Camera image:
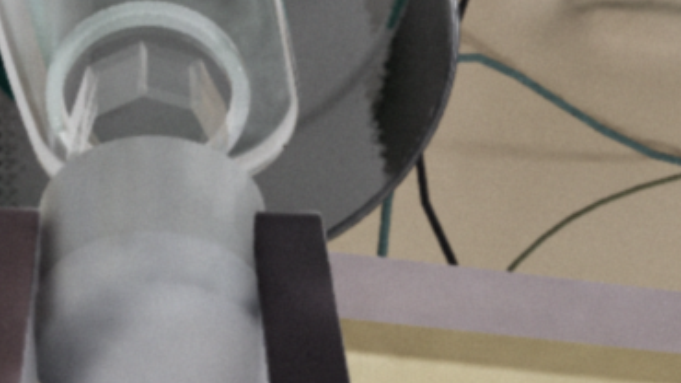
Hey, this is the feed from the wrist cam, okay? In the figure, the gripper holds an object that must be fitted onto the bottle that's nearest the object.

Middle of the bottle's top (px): (147, 156)
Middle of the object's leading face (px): (152, 217)
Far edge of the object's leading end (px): (152, 292)
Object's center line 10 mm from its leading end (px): (151, 290)
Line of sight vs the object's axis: 46°
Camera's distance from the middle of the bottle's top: 17.3 cm
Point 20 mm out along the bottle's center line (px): (148, 258)
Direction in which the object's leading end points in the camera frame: [-0.01, -0.73, 0.68]
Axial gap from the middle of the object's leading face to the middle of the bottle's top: 16.7 mm
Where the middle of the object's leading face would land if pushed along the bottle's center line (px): (151, 134)
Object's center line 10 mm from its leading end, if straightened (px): (152, 273)
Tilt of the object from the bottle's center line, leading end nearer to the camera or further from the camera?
Nearer
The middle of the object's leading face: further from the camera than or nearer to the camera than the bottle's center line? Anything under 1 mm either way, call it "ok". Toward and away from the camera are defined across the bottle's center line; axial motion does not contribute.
Nearer
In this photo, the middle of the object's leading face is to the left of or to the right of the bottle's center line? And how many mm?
0.4 mm right
